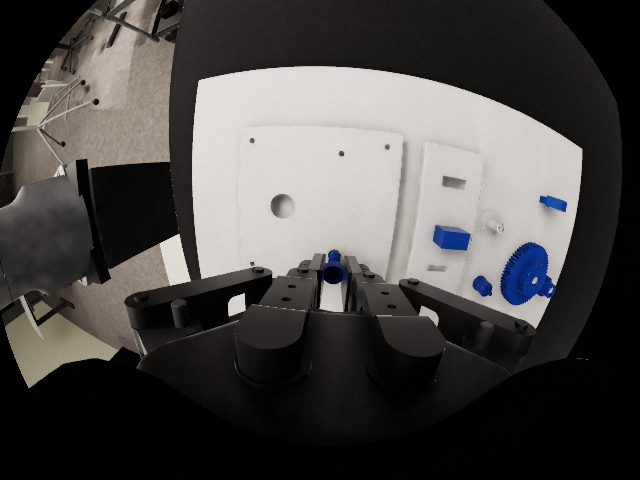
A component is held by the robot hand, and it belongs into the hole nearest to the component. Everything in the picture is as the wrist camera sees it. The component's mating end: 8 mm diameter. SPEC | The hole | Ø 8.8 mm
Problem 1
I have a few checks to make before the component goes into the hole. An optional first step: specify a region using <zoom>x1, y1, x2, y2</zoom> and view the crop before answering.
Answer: <zoom>280, 230, 380, 330</zoom>
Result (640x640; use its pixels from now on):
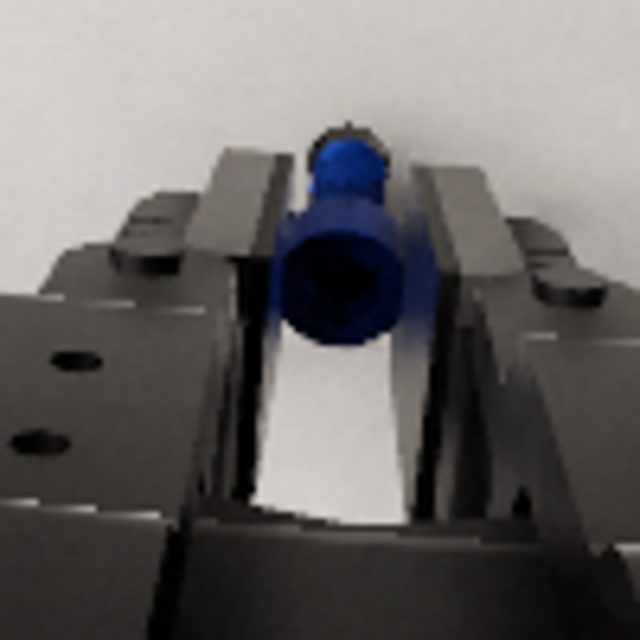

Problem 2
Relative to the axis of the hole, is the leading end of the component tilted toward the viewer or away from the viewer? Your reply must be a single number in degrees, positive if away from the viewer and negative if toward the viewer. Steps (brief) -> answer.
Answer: Leading end at [348, 170]
20 mm back along its center line: [344, 251]
If it were straight, that would be at [341, 246]
The difference has a component of 5.2 px away from the viewer
At about 9.36 px/mm, that's 5.2 / 9.36 = 0.6 mm
Its tail end leans asin(0.6 / 20) = 2° that way, so its leading end points toward the viewer
Answer: -2

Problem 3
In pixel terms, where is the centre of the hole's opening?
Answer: [348, 164]

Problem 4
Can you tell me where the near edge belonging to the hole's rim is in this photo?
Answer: [351, 125]

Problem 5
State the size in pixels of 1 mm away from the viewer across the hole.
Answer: 8.5

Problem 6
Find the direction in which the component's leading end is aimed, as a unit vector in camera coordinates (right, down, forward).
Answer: [0.08, -0.33, 0.94]

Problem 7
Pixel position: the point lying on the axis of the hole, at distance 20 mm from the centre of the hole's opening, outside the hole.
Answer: [341, 239]

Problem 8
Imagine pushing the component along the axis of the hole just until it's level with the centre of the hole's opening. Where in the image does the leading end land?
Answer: [349, 167]
